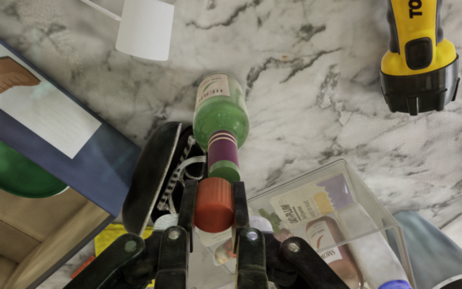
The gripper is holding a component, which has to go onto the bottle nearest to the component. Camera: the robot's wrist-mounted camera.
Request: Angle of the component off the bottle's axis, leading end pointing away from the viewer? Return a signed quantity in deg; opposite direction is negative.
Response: -1
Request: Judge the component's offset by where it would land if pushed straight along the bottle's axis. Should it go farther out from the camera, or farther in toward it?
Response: Farther in toward the camera, 1 mm.
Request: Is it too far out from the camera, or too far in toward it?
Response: Too far out from the camera, 1 mm.
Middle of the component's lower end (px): [214, 192]
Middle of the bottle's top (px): [224, 180]
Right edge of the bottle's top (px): [240, 179]
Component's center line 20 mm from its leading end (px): [213, 216]
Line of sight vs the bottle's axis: 37°
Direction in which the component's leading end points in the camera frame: [-0.03, -0.51, 0.86]
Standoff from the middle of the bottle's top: 10 mm
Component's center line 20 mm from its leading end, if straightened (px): [214, 216]
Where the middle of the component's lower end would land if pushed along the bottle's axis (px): [214, 182]
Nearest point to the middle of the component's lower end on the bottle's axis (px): [224, 190]
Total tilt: 2°
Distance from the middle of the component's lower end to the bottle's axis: 7 mm
